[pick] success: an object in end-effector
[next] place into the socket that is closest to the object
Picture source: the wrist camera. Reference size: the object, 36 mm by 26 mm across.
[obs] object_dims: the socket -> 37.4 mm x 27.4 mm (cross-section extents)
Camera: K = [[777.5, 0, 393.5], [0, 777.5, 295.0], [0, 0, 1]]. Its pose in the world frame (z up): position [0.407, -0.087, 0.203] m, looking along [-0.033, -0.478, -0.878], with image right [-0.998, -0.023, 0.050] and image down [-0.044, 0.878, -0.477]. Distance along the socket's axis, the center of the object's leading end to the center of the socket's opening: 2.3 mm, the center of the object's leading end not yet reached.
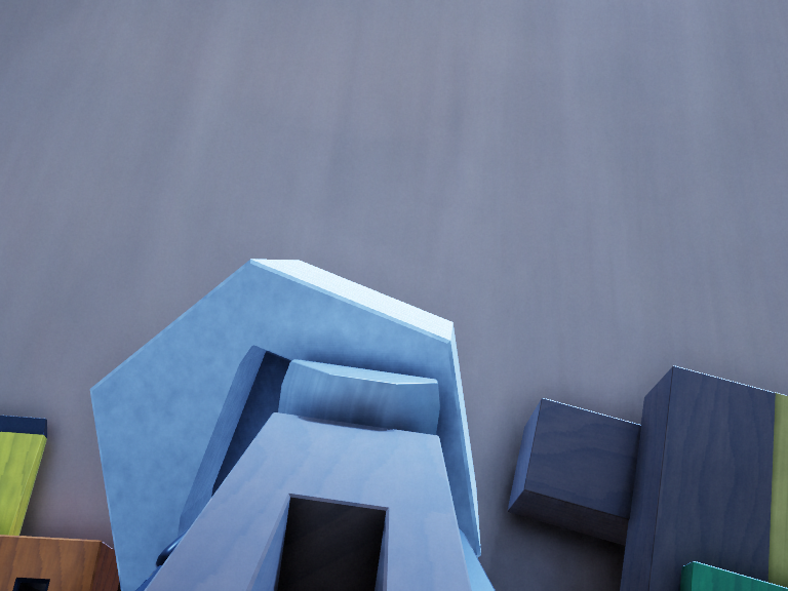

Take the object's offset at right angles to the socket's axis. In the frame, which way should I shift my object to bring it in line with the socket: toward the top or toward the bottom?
bottom
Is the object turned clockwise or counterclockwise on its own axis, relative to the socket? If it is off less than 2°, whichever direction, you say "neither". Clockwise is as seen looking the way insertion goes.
counterclockwise
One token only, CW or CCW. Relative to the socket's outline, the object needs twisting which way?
CW
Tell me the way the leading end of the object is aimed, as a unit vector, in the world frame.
[-0.03, -0.54, -0.84]
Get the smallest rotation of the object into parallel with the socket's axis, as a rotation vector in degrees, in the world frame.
[1, 4, -3]
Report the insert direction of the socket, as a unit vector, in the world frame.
[-0.12, -0.51, -0.85]
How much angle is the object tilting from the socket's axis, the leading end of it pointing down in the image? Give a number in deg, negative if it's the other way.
-1.7
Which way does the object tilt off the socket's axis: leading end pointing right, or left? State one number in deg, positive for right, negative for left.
-4.6
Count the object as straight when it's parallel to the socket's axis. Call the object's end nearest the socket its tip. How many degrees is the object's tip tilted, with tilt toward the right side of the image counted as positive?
-4.6°
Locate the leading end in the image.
(350, 472)
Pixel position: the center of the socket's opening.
(281, 471)
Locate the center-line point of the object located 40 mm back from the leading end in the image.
(329, 573)
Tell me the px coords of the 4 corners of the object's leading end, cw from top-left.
(288, 356), (442, 379), (411, 585), (260, 564)
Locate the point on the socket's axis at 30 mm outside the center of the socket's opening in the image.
(230, 530)
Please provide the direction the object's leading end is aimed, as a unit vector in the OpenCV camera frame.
[0.00, -0.07, 1.00]
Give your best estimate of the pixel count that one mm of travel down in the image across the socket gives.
5.7
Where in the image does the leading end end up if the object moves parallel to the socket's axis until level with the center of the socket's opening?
(352, 468)
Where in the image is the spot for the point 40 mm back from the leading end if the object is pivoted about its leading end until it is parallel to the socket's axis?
(302, 563)
